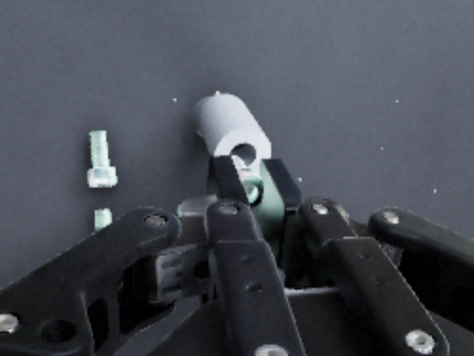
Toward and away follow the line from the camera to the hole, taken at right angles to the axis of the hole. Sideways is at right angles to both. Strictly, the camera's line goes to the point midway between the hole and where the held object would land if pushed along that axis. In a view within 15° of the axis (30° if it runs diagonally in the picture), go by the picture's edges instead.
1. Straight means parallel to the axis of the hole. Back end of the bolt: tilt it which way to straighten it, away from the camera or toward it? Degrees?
Away from the camera, 5°

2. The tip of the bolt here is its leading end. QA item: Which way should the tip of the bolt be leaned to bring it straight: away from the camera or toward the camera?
The tip should be leaned 5° toward the camera.

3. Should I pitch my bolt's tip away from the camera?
No.

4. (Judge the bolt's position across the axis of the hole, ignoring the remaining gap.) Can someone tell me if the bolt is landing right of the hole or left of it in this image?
It's landing left of it.
